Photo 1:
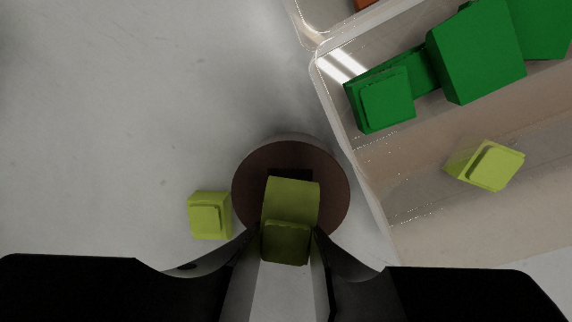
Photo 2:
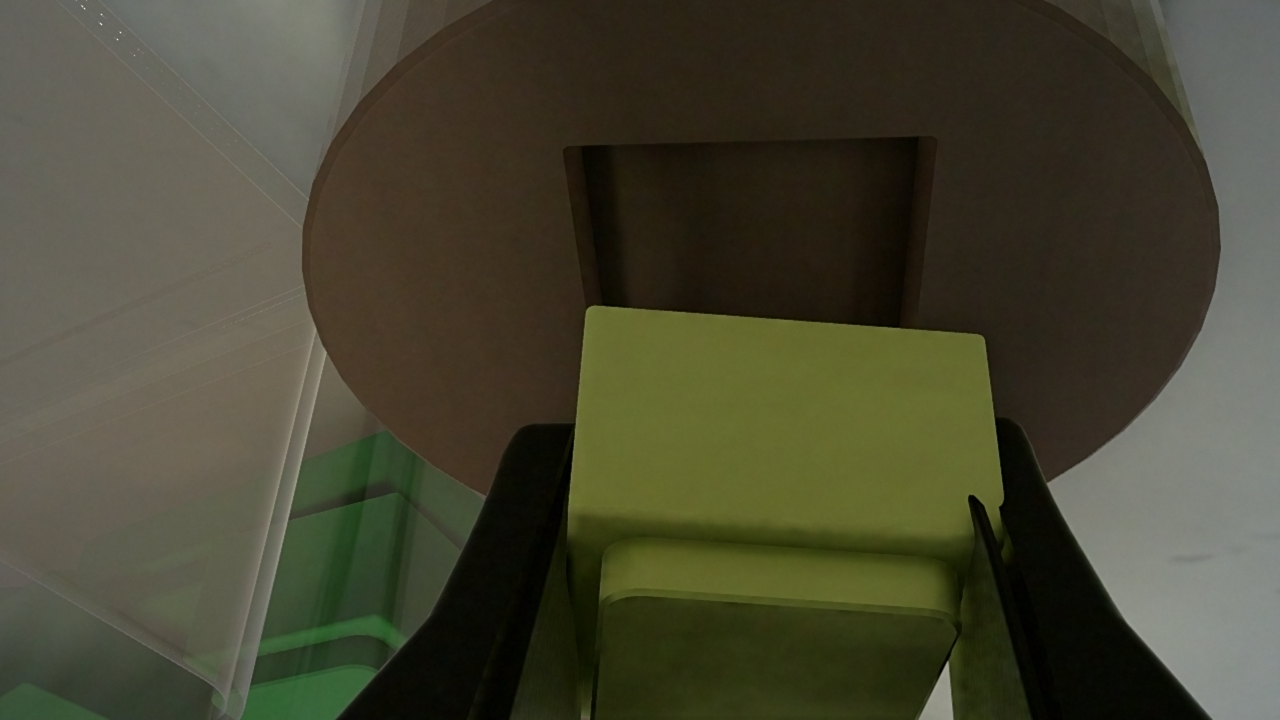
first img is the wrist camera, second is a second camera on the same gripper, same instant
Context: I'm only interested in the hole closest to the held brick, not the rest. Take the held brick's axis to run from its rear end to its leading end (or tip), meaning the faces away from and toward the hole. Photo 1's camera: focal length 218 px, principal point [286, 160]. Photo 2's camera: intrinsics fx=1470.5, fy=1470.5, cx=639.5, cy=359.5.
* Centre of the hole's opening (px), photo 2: [751, 323]
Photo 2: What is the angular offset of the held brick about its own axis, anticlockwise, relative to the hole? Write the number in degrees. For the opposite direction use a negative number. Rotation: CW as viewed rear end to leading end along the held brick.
-7
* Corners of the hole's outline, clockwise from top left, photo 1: [267, 167], [313, 169], [310, 227], [268, 225]
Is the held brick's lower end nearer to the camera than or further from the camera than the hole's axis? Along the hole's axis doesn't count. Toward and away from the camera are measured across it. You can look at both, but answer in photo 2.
Further
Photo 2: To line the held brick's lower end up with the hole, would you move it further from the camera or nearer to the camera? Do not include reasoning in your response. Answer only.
Nearer
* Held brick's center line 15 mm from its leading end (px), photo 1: [287, 225]
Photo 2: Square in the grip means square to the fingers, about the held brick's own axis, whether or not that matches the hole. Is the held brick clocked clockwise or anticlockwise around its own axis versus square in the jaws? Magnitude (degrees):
8° clockwise
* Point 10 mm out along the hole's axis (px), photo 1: [288, 206]
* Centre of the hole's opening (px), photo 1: [289, 198]
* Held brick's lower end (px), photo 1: [288, 211]
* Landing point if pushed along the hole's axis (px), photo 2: [748, 328]
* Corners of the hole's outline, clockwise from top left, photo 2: [561, 146], [938, 135], [900, 462], [609, 465]
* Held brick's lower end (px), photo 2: [750, 481]
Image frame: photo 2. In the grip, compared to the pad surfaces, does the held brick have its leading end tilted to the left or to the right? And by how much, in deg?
0°
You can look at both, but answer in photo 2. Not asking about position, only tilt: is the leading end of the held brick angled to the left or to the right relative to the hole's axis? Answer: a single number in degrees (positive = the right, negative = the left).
+1
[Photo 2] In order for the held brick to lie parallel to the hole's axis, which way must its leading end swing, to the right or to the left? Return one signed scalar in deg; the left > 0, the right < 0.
+1
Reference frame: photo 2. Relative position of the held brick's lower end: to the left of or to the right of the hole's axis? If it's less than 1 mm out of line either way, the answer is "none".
none
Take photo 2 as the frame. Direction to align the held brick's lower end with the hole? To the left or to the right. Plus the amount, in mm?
0.3 mm right
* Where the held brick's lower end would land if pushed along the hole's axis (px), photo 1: [289, 198]
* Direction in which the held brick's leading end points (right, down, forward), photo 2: [0.05, -0.79, 0.61]
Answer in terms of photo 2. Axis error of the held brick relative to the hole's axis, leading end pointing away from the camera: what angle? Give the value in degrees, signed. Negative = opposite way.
-1
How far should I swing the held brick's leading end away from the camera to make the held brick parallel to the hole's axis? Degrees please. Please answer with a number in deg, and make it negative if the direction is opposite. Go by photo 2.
+1
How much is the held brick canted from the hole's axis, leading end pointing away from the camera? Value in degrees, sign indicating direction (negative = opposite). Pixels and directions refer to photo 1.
+1
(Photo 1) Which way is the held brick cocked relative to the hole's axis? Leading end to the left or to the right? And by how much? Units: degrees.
1° left
